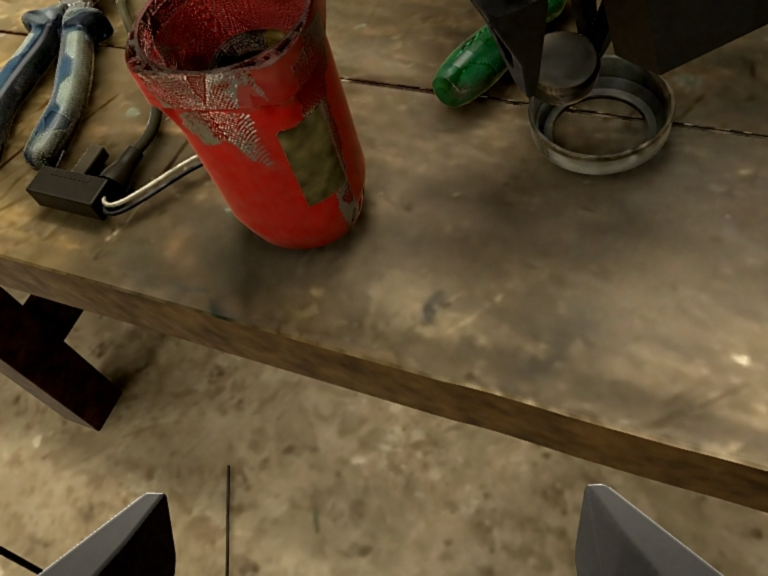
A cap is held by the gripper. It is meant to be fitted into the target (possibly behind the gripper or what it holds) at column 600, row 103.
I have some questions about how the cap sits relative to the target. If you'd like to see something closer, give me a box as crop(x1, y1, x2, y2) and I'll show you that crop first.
crop(420, 0, 740, 320)
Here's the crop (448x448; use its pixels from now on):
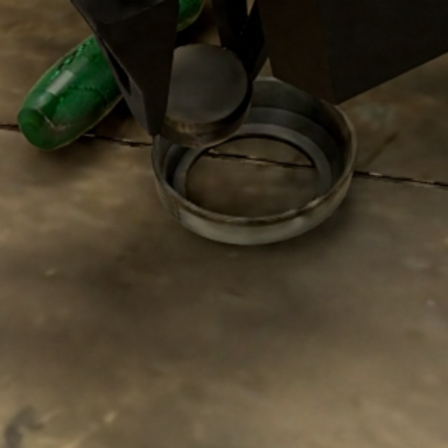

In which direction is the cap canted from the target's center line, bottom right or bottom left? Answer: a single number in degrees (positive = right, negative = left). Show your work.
Bottom at [197, 104]
10 mm back along its center line: [199, 85]
If it were straight, that would be at [196, 80]
The difference has a component of 2.5 px right
At about 3.39 px/mm, that's 2.5 / 3.39 = 0.7 mm
Its upper end leans asin(0.7 / 10) = 4° that way, so its bottom points left
So: -4

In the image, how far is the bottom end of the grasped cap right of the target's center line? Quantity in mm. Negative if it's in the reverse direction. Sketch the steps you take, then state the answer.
Bottom at [197, 104], target at [252, 145]
Gap along the axis ≈ 12.8 mm
Pushed straight in, it lands at [197, 135]
Its miss has a component of 55.2 px left
Scale that way ≈ 3.25 px/mm
Offset = 55.2 / 3.25 = 17.0 mm
So: -17.0

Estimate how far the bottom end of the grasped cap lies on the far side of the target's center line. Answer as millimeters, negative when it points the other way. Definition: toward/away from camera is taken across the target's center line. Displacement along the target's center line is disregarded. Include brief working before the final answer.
Bottom at [197, 104], target at [252, 145]
Gap along the axis ≈ 12.8 mm
Pushed straight in, it lands at [197, 135]
Its miss has a component of 12.2 px away from the camera
Scale that way ≈ 2.28 px/mm
Offset = 12.2 / 2.28 = 5.4 mm
So: +5.4

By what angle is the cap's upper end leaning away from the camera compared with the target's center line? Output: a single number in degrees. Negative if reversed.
-13

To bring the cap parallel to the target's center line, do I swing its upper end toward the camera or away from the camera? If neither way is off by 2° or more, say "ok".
Away
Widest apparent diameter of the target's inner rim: 194 px
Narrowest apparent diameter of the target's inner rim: 135 px
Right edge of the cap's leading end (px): [249, 104]
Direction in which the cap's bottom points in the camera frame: [0.15, 0.33, 0.93]
